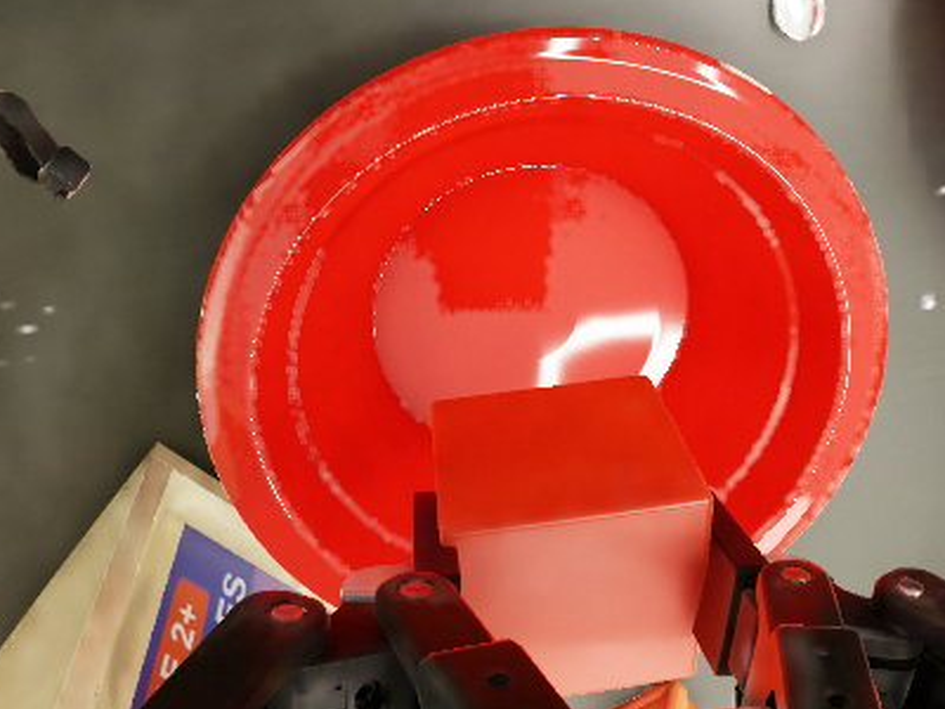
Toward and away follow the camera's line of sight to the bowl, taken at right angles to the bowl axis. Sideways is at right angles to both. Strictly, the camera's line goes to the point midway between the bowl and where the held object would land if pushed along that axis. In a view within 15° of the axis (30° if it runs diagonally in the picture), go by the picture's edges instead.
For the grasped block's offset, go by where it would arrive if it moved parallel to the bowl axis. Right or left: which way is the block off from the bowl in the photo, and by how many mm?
Left, 8 mm
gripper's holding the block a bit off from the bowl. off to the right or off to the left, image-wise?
to the left
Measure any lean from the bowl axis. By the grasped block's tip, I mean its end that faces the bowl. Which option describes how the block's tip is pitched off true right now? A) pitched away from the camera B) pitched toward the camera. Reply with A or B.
A
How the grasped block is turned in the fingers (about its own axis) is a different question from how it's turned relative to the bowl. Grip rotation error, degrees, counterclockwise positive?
+8°
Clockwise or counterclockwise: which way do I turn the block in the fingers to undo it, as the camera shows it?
clockwise
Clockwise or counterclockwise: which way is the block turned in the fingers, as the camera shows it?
counterclockwise
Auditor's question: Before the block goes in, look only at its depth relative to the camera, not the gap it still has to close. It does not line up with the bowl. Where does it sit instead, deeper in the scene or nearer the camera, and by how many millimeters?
Deeper in the scene, 1 mm
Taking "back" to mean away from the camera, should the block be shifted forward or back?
forward
